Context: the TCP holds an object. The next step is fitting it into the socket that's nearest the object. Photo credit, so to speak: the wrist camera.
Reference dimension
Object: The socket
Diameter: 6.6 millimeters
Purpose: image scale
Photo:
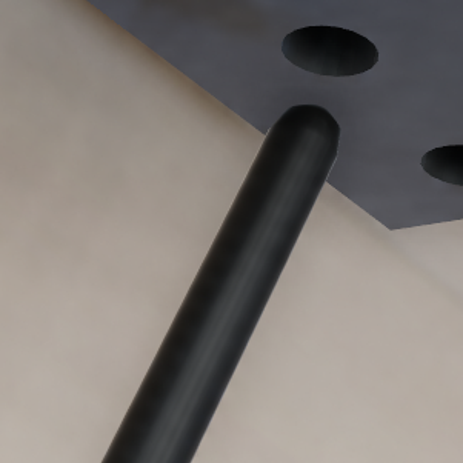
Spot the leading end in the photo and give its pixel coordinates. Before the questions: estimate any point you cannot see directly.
[318, 111]

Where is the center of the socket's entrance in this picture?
[329, 51]

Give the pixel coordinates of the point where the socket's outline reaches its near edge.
[334, 26]

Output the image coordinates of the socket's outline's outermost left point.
[280, 44]

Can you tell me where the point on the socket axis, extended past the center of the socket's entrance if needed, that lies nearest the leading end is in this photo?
[316, 111]

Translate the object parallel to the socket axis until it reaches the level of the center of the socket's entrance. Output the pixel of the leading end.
[331, 51]

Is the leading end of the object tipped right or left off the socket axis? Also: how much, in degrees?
Right, 13 degrees

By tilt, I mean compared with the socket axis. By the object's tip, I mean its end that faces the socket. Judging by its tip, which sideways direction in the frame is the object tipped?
Right

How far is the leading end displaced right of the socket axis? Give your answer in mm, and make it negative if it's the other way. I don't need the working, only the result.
0

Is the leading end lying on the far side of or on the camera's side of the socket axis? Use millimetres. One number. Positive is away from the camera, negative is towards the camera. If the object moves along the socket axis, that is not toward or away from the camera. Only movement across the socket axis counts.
0

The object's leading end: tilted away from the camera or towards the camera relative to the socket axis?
Towards

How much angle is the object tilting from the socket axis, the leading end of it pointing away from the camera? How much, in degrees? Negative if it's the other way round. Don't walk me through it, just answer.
-4
